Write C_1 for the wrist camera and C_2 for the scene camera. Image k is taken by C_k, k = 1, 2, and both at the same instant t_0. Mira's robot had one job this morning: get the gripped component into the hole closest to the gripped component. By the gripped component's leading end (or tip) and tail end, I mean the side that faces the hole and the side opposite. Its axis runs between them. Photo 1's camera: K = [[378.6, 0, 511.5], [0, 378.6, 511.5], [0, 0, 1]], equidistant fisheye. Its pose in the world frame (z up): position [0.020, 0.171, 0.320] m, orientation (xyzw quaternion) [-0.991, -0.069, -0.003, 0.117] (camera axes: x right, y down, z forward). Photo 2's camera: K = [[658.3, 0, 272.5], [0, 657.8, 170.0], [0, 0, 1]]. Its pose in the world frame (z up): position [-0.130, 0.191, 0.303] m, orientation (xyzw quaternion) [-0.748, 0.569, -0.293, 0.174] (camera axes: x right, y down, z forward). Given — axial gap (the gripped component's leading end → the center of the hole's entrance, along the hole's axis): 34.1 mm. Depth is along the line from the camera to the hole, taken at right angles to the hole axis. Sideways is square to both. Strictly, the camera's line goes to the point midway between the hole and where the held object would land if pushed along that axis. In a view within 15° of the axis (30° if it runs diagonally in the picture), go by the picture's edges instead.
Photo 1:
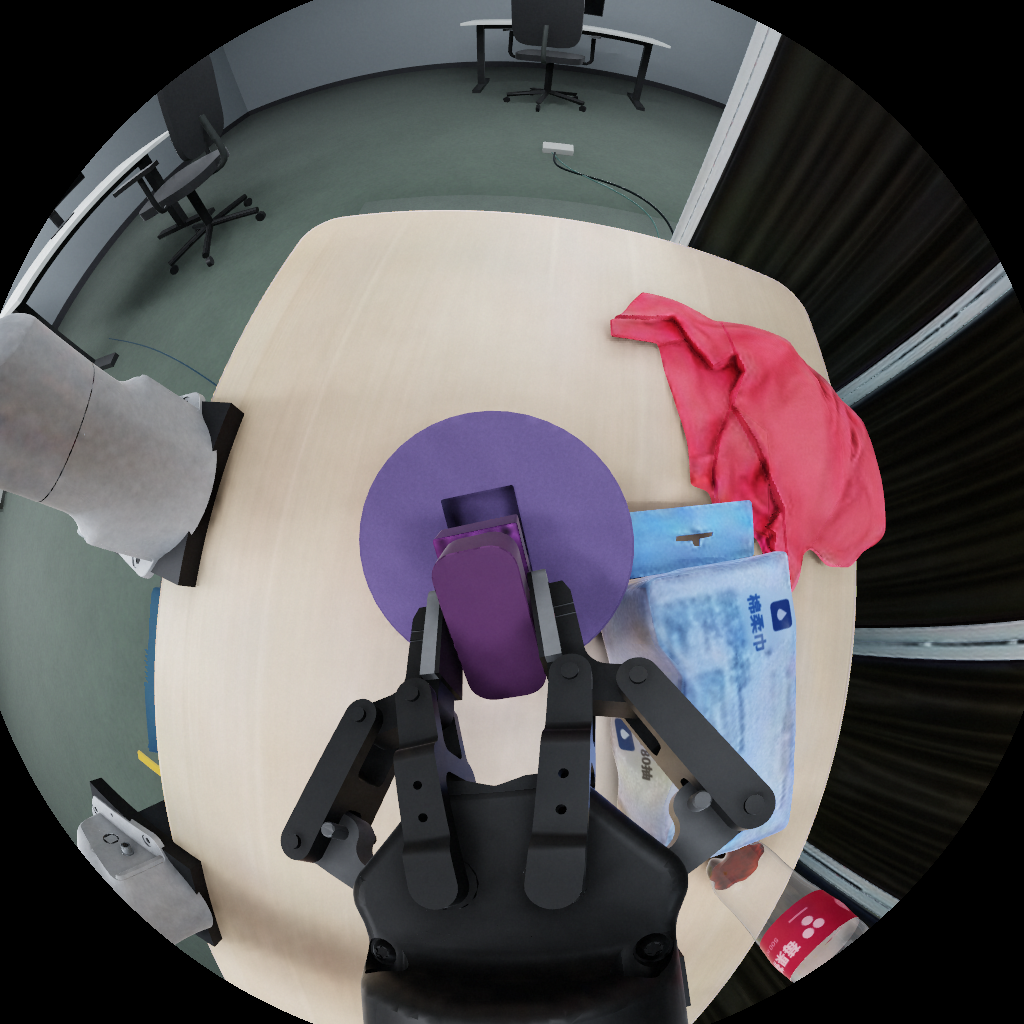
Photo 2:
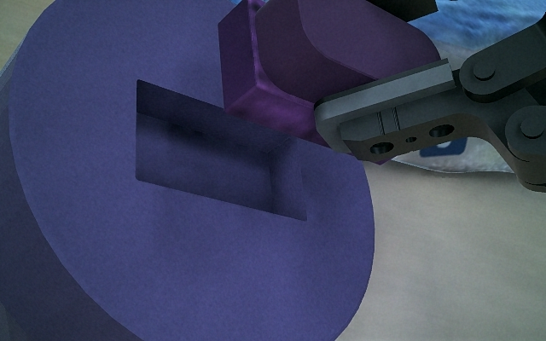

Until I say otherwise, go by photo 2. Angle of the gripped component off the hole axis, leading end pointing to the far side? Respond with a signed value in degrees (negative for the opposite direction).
0
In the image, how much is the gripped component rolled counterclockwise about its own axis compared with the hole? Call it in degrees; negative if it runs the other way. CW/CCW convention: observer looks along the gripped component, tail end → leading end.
1
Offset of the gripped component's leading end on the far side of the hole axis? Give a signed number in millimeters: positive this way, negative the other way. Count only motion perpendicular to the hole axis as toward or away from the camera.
6.4
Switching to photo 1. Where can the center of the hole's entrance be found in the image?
[492, 557]
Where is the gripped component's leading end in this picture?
[497, 593]
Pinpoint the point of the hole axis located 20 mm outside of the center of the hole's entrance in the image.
[488, 572]
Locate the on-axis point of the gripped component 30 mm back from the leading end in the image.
[491, 628]
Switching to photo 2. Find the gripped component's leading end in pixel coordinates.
[302, 98]
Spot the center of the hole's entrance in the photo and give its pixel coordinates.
[226, 153]
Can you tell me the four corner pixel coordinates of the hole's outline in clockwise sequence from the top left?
[135, 77], [296, 133], [307, 221], [135, 179]
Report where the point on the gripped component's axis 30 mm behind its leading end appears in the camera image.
[374, 45]
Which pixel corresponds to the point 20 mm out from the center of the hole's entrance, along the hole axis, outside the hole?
[263, 126]
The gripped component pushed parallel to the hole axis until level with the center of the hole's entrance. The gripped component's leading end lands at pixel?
[237, 146]
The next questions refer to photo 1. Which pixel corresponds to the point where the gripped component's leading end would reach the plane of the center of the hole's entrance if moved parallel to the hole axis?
[502, 565]
